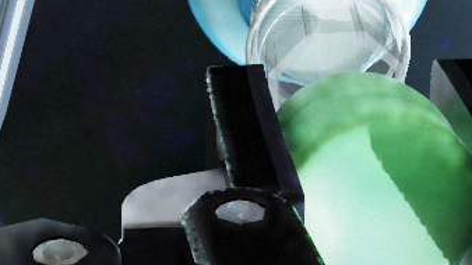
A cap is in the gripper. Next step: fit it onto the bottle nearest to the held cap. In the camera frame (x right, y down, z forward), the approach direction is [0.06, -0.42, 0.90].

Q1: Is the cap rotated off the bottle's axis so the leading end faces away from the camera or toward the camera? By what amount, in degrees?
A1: Away, 4 degrees

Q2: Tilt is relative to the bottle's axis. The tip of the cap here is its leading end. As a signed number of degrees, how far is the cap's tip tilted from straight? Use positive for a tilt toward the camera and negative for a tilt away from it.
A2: -4°

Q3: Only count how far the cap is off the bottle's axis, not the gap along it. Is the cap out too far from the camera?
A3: Yes

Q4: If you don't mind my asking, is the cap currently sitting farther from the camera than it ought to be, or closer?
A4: farther

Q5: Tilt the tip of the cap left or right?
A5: Right

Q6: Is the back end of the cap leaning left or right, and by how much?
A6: Right, 7°
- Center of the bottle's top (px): (336, 96)
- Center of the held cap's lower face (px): (350, 162)
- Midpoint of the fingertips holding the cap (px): (344, 129)
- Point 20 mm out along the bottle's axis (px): (349, 154)
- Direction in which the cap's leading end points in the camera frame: [-0.03, -0.33, 0.94]
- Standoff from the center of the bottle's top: 18 mm
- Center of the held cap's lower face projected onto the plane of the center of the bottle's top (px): (339, 108)
